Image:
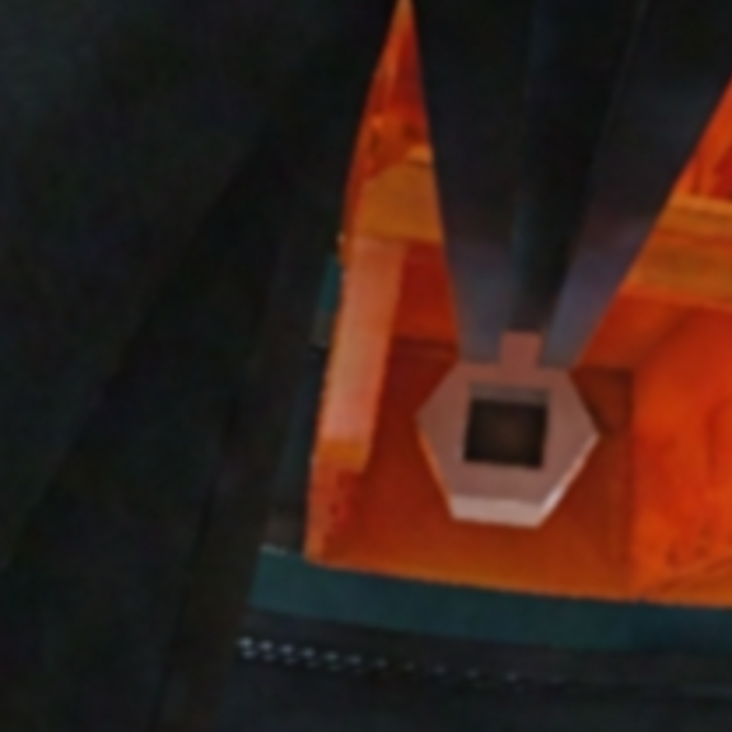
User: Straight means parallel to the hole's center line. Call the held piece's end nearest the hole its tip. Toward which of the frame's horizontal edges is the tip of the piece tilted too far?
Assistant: Toward the top edge
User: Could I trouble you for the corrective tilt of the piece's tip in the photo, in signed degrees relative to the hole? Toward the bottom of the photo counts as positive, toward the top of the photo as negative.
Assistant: +8°
